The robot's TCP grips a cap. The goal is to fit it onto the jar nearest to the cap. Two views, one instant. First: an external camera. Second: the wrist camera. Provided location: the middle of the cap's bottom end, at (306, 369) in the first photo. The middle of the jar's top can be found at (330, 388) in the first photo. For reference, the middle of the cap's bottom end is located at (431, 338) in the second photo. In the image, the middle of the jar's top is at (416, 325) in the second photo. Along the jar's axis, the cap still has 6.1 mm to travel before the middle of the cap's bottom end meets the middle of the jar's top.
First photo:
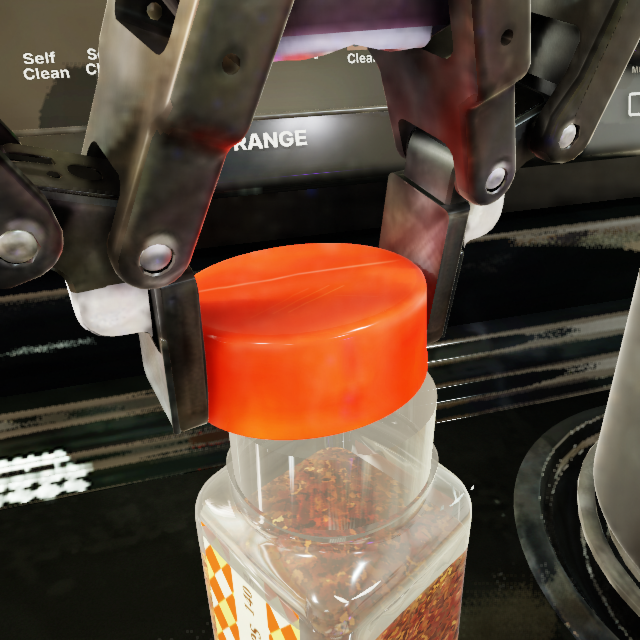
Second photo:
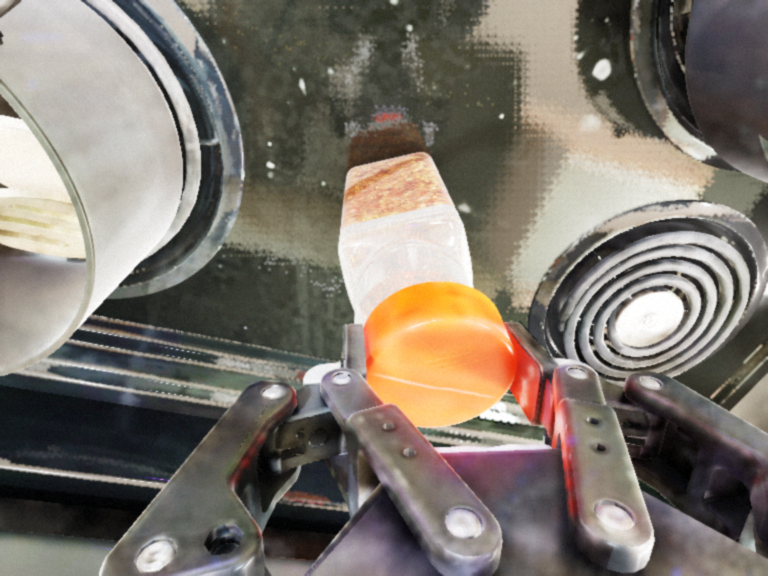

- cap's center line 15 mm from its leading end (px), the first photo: (299, 310)
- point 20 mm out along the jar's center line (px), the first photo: (328, 313)
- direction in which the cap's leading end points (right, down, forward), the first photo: [0.08, 0.90, 0.42]
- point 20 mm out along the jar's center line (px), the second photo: (422, 358)
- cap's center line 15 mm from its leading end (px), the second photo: (437, 366)
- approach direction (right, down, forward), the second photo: [-0.04, -0.53, 0.85]
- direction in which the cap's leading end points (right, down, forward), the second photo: [-0.07, -0.58, 0.81]
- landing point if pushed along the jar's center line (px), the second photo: (429, 329)
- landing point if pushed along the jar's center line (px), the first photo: (307, 391)

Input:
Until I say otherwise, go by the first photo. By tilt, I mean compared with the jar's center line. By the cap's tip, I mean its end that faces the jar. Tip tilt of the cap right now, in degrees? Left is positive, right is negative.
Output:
-3°

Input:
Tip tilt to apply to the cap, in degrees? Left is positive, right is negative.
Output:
+3°

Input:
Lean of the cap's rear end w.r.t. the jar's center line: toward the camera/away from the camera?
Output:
away

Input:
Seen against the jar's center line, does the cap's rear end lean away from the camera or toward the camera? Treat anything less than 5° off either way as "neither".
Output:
neither

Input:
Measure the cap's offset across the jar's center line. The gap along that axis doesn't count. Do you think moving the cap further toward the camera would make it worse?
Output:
Yes

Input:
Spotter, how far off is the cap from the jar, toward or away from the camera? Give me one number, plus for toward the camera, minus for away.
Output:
+0.8 mm

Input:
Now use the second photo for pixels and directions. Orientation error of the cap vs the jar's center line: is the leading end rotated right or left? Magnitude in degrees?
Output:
1° left

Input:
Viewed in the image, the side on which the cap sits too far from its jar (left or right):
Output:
Right
